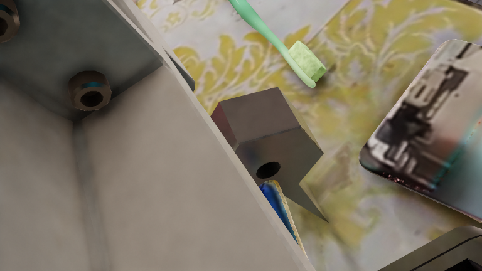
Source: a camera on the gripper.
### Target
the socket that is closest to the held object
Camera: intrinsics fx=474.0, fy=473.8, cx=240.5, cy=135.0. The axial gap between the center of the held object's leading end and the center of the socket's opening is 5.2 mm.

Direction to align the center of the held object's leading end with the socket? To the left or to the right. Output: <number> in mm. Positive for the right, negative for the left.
2.6

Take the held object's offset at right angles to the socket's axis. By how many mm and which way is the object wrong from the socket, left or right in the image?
2.6 mm left

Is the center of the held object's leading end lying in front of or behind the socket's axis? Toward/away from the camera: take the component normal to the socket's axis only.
Behind

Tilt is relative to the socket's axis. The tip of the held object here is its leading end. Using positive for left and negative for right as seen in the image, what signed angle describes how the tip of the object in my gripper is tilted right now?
-3°

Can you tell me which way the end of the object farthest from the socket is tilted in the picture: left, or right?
Left
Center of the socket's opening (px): (268, 170)
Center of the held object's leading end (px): (268, 186)
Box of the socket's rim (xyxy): [256, 161, 280, 178]
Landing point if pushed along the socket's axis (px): (263, 175)
